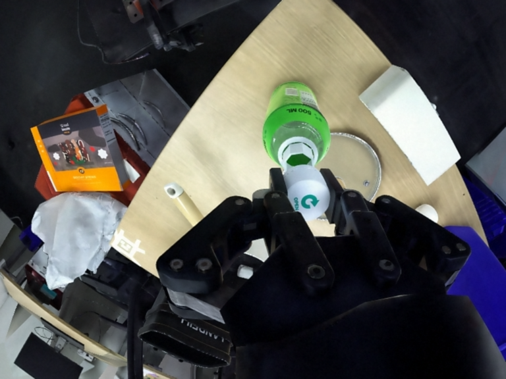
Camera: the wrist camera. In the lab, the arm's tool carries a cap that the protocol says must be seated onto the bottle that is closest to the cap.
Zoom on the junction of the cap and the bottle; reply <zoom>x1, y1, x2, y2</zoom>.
<zoom>270, 140, 370, 240</zoom>
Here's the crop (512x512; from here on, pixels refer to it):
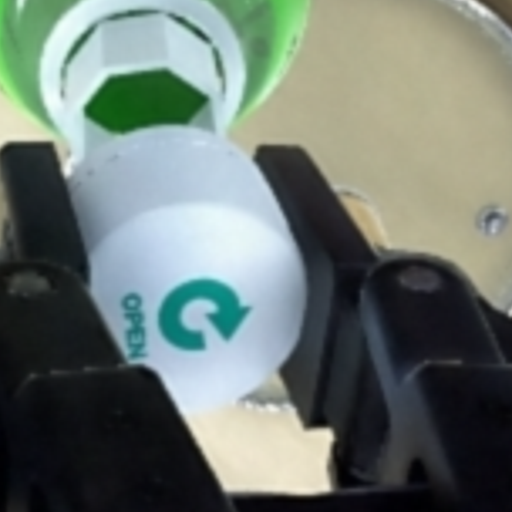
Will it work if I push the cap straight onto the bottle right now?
Not yet. Tilt the cap's back end 7.7 degrees to the left, pivoting on its leading end. Then guide it straight on.
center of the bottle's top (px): [147, 134]
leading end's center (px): [160, 229]
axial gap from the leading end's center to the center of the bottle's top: 25.5 mm
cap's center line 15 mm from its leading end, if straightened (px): [165, 295]
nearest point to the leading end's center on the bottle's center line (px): [154, 226]
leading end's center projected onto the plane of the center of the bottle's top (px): [153, 136]
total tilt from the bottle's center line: 7.9 degrees
